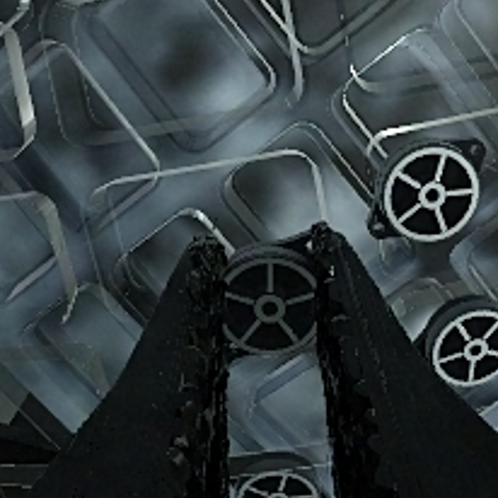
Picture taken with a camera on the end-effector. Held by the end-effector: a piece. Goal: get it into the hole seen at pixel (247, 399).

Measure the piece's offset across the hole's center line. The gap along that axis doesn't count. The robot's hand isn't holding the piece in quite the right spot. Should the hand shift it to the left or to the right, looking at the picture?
It should shift it to the left.
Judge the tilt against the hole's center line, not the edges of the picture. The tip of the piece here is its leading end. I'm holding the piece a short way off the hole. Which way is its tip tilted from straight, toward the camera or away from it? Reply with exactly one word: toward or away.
away
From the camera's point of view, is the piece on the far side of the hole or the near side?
The near side
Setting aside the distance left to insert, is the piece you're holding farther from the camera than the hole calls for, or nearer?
Nearer
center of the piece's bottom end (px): (269, 293)
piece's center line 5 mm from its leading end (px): (269, 304)
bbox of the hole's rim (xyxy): [123, 322, 365, 461]
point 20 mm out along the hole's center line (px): (243, 465)
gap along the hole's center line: 4.4 mm
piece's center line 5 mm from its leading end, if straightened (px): (269, 306)
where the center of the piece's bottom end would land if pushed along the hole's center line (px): (269, 283)
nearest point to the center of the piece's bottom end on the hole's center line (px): (246, 412)
